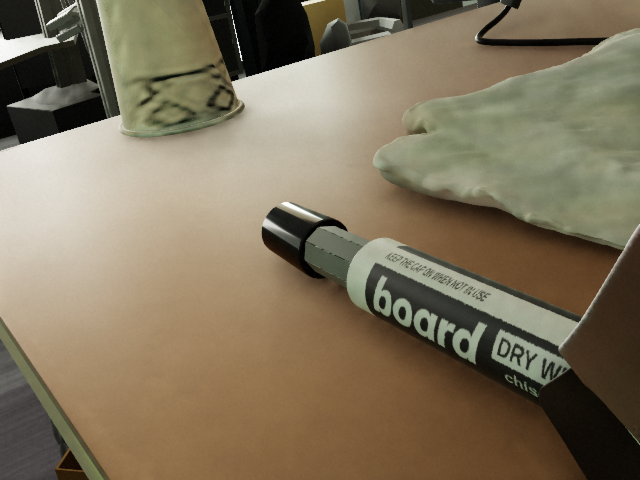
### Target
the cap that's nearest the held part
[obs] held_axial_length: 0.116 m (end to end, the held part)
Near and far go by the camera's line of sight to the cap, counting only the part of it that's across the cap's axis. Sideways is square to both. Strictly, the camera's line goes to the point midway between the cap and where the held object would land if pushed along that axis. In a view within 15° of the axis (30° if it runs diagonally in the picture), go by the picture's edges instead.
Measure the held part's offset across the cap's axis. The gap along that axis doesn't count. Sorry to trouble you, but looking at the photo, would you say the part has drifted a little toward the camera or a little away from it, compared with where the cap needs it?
toward
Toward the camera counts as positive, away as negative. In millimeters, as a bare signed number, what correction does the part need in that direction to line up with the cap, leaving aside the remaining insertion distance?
-2.7
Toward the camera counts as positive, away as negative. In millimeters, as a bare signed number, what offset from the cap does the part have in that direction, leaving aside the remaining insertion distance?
2.7
